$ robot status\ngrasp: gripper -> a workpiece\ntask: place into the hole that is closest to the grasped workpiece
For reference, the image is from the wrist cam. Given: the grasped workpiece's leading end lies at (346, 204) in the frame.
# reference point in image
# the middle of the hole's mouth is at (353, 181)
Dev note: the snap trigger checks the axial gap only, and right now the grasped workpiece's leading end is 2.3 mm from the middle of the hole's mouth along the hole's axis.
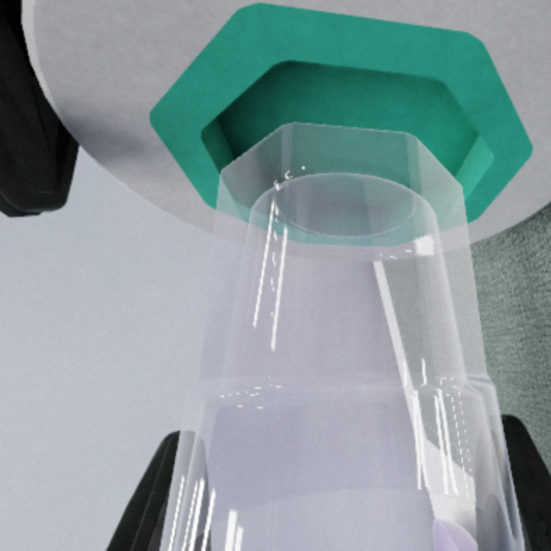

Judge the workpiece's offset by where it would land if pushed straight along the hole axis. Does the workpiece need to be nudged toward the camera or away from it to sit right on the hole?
Toward it

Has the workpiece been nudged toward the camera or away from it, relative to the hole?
Away from it

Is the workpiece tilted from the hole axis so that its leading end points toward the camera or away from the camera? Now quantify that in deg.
Away, 0.6°

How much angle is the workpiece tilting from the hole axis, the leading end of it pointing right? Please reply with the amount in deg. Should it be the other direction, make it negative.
-0.1
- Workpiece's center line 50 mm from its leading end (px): (349, 377)
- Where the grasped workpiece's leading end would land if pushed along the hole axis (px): (346, 197)
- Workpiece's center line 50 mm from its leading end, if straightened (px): (348, 377)
